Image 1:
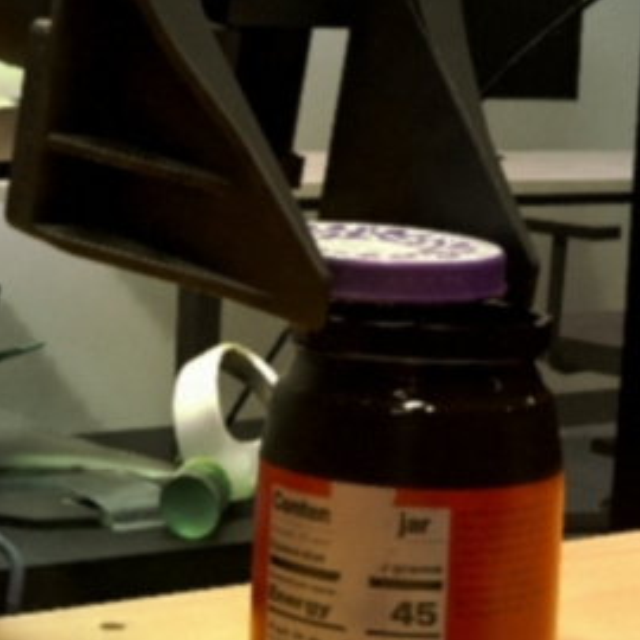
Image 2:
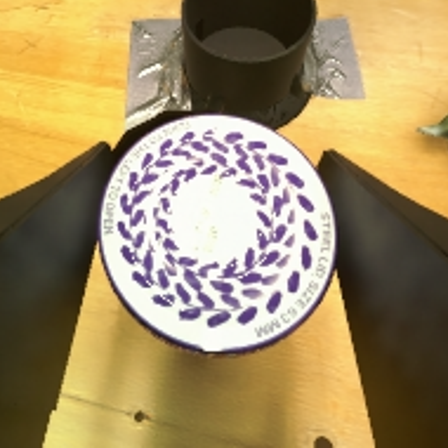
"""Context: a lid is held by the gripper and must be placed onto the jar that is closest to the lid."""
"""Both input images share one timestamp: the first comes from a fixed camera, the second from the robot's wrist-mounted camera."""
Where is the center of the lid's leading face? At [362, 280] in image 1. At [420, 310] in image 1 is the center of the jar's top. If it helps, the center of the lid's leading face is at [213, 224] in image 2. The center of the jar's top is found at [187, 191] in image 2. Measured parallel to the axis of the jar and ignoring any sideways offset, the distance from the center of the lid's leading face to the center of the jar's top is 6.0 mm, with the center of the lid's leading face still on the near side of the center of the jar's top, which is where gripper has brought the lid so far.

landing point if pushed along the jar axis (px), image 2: [212, 229]
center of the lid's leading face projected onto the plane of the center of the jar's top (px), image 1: [360, 306]
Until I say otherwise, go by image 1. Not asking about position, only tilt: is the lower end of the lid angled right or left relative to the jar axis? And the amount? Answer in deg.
left, 1 deg
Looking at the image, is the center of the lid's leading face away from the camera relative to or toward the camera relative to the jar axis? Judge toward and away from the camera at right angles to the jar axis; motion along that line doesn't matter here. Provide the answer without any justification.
away
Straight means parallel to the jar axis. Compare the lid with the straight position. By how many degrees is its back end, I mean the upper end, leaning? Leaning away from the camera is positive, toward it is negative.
-2°
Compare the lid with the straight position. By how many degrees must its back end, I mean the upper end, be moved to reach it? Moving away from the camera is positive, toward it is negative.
+2°
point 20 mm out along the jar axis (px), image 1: [425, 224]
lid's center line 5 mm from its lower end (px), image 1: [363, 259]
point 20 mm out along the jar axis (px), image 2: [185, 170]
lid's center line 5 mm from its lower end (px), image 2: [213, 220]
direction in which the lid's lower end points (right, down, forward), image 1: [-0.06, 0.99, 0.14]
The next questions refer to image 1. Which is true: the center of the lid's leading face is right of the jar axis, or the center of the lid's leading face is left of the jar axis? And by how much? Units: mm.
left, 14 mm
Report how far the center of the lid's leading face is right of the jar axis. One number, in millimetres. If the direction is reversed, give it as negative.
-14
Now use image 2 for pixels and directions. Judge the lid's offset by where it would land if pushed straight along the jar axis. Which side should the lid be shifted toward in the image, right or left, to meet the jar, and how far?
Left, 7 mm
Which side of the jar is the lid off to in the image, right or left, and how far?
Right, 7 mm
